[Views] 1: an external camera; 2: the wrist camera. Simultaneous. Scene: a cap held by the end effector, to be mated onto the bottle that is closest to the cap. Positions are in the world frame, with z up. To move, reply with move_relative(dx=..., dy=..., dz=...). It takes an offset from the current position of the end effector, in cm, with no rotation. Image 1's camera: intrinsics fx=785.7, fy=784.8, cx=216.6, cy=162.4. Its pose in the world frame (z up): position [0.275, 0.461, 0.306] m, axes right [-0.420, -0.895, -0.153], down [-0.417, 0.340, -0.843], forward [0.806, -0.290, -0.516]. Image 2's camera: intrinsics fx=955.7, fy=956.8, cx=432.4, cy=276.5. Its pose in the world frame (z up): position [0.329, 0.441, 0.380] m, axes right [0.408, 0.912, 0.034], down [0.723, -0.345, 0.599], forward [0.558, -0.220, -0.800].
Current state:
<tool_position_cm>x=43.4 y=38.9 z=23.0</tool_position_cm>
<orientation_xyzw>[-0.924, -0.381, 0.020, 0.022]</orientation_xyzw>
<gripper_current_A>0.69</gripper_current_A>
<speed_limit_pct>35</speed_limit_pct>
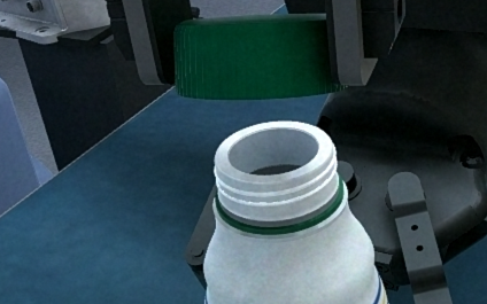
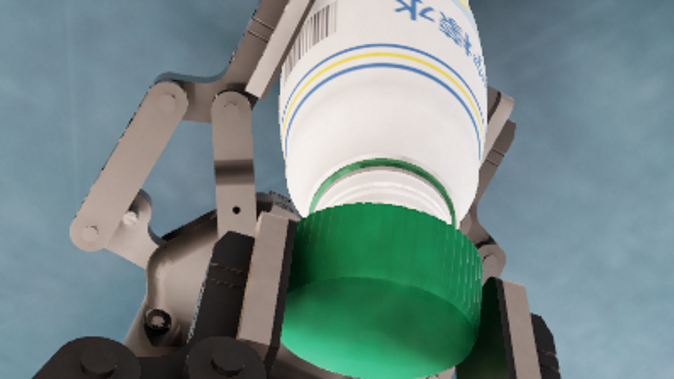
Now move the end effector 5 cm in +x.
move_relative(dx=5.0, dy=0.0, dz=0.0)
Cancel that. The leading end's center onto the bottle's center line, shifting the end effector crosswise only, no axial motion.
move_relative(dx=1.8, dy=-0.9, dz=0.0)
